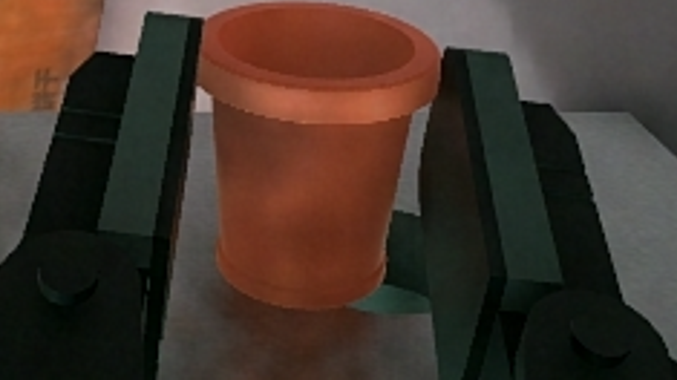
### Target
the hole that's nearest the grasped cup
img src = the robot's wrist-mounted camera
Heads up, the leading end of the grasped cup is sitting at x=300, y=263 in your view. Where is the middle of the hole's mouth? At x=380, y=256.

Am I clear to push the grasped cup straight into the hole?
No. Move the grasped cup 10 mm right and 8 mm away from the camera. Then guide it straight in.
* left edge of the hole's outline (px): x=276, y=244
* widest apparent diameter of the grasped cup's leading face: 170 px
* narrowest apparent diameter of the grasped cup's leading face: 89 px
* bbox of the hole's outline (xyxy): [276, 206, 485, 314]
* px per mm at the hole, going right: 7.8
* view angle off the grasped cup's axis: 60 degrees
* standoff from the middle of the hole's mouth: 2 mm
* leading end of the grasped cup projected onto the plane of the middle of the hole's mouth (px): x=299, y=277
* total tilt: 1 degree
